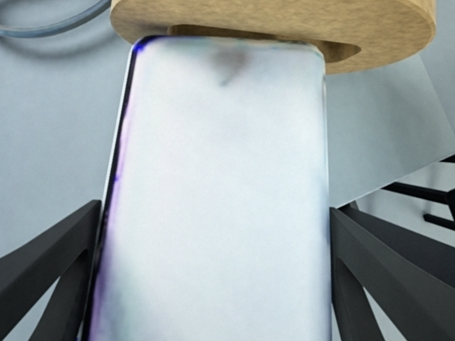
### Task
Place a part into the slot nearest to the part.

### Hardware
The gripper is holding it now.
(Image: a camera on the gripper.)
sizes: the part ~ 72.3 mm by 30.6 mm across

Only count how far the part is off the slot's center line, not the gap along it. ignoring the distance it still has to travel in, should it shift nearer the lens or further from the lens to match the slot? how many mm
further from the lens, 3.5 mm
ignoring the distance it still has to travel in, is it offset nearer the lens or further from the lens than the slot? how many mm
nearer the lens, 3.5 mm
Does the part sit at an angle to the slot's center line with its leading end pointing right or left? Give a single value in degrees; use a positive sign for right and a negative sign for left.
-1.1
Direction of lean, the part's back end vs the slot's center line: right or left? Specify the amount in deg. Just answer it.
right, 1.1 degrees
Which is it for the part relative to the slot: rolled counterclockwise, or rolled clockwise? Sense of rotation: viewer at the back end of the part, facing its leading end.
counterclockwise
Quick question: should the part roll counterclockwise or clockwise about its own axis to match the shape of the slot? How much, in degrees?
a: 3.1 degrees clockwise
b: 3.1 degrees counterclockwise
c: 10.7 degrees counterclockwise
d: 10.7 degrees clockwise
d
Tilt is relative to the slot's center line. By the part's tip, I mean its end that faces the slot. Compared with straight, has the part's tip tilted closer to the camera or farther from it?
Farther from the camera.
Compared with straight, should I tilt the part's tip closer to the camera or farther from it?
Closer to the camera.
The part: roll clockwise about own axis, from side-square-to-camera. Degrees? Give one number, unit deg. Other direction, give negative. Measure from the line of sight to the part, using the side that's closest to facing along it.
-4.1
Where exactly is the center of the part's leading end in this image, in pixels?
(227, 47)
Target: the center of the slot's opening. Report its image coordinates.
(261, 46)
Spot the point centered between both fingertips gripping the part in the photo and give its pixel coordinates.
(212, 217)
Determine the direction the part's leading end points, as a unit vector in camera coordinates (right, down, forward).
[0.08, -0.94, 0.33]
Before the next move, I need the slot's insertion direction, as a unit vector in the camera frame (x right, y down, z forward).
[0.09, -0.99, 0.14]
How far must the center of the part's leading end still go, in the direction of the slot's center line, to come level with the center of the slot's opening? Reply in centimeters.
0.23 cm
